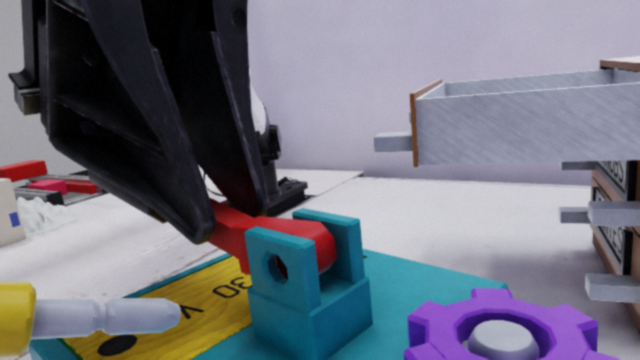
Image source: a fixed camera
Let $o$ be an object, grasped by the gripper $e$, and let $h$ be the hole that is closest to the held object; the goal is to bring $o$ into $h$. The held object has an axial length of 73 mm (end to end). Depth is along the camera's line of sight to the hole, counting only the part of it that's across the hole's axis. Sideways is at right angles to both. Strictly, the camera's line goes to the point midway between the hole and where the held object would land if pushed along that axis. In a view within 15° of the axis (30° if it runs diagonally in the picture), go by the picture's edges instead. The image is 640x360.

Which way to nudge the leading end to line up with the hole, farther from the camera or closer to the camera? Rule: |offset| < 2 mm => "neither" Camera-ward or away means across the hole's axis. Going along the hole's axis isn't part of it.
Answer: neither
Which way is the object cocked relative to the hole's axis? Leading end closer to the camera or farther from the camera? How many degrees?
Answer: 0°
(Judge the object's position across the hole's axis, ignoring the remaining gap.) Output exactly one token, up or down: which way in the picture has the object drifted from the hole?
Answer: up
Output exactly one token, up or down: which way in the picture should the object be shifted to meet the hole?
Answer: down
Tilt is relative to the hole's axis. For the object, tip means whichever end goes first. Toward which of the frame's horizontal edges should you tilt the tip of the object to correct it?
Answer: Toward the top edge
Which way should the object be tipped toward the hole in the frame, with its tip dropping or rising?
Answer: rising
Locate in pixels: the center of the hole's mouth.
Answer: (274, 270)
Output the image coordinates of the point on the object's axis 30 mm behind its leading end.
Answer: (47, 318)
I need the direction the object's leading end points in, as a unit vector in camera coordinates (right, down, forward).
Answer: [0.81, 0.14, 0.57]
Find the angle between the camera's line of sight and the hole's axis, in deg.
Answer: 57°
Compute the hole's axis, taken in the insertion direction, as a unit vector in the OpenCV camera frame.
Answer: [0.69, -0.24, 0.68]
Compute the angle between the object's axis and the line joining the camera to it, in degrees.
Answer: 71°
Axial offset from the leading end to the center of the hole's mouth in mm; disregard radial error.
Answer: 33.1 mm
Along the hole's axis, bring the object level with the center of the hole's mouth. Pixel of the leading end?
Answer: (273, 268)
